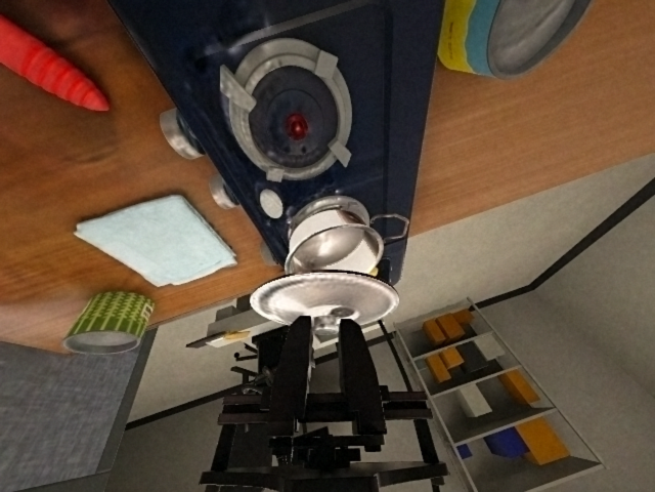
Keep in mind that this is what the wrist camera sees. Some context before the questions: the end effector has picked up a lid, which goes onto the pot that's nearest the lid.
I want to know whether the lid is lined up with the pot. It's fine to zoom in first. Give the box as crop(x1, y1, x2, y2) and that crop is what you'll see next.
crop(100, 90, 450, 440)
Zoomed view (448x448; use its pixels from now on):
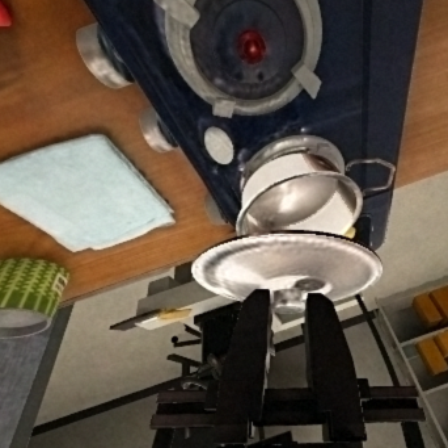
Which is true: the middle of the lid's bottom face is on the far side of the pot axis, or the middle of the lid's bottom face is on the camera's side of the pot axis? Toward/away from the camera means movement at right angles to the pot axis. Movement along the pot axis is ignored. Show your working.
Leading end at [288, 276], pot at [301, 223]
Gap along the axis ≈ 45.7 mm
Pushed straight on, it lands at [271, 211]
Its miss has a component of 20.1 px towards the camera
Scale that way ≈ 0.91 px/mm
Offset = 20.1 / 0.91 = 22.1 mm
Answer: camera's side
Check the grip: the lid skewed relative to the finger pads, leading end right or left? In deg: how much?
0°
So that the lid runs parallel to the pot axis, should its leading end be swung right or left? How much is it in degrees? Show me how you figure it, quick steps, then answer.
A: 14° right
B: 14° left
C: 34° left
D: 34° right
Leading end at [288, 276]
10 mm back along its center line: [288, 296]
If it were straight, that would be at [293, 294]
The difference has a component of 5.0 px left
At about 2.01 px/mm, that's 5.0 / 2.01 = 2.5 mm
Its back end leans asin(2.5 / 10) = 14° that way, so its leading end points right
Answer: B
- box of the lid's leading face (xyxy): [192, 229, 382, 302]
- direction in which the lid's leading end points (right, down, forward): [-0.01, -0.79, 0.61]
